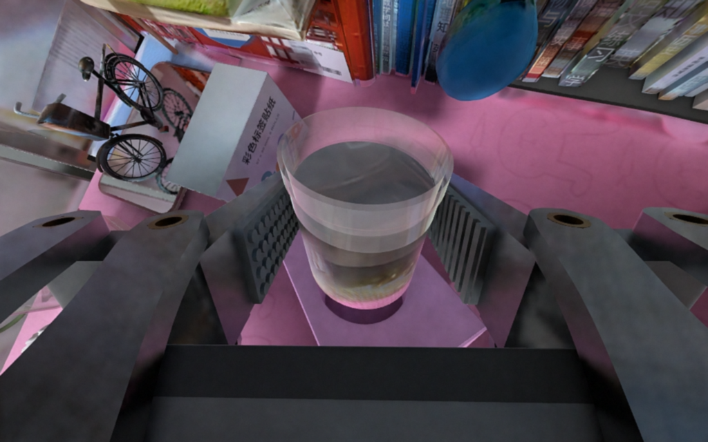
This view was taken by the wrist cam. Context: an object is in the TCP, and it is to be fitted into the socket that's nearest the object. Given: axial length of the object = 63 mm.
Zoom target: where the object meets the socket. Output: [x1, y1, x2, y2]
[180, 92, 530, 442]
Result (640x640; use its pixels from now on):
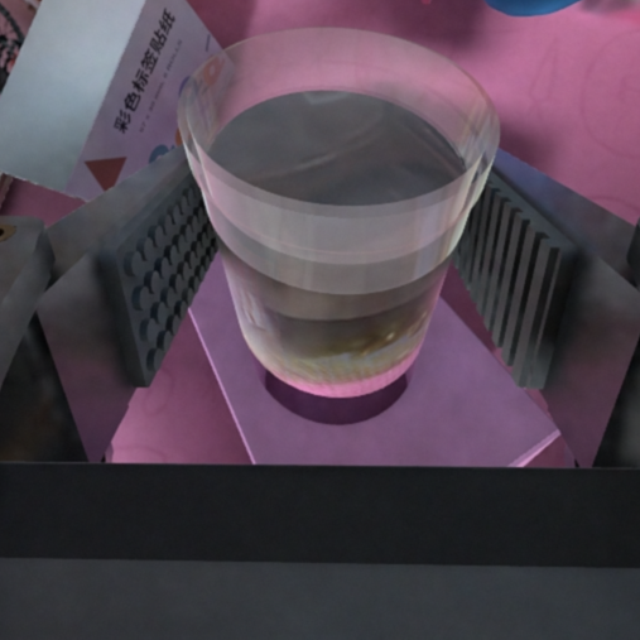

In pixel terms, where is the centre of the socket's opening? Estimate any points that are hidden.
[331, 333]

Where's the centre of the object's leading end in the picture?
[330, 301]

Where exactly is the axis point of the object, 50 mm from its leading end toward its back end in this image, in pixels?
[332, 156]

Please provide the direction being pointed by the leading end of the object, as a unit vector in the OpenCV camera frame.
[0.01, 0.66, 0.75]

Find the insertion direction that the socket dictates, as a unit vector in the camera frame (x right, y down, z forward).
[0.06, 0.65, 0.76]

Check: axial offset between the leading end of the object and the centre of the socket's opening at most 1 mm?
no

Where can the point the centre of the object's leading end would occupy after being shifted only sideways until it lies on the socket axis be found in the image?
[327, 293]

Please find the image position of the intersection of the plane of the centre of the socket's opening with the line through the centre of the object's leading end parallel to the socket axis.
[333, 340]

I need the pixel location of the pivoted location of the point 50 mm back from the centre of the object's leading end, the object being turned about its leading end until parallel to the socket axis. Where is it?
[318, 160]

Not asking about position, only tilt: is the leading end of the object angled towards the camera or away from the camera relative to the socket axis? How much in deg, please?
towards, 1.0 degrees

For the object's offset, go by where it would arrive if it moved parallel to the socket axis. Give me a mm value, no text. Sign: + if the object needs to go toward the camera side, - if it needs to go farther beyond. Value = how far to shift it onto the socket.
-3

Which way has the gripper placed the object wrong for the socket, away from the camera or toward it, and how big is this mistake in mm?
Toward the camera, 3 mm.

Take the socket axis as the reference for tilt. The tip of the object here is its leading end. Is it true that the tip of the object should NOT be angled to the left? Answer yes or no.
yes

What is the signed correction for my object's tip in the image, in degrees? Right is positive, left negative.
3.2°
